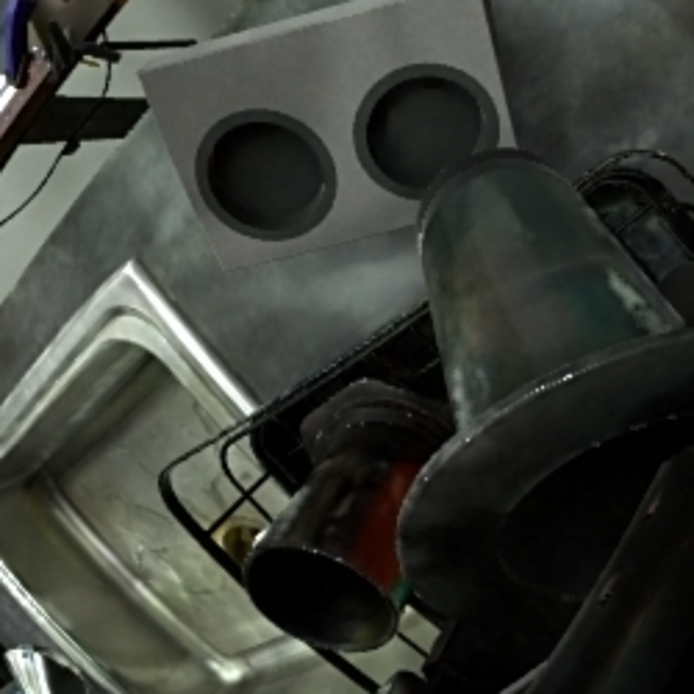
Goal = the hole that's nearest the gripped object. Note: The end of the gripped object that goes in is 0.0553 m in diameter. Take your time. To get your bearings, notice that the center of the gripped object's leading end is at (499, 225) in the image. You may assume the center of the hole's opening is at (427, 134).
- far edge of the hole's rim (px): (445, 186)
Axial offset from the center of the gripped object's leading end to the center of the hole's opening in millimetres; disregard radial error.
Hard to tell at this size: probably 75 to 105 mm. A closer look would settle it.
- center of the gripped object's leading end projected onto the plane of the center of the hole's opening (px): (456, 123)
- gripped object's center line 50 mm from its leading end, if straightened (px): (541, 321)
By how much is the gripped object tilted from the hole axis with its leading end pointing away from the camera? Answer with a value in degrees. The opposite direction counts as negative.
6
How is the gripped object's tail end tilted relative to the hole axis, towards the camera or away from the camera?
towards
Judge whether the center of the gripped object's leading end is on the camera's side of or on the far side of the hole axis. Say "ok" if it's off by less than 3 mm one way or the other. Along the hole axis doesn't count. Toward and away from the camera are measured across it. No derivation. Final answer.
ok
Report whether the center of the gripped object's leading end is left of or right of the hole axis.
right
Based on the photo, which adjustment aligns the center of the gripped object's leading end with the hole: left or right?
left
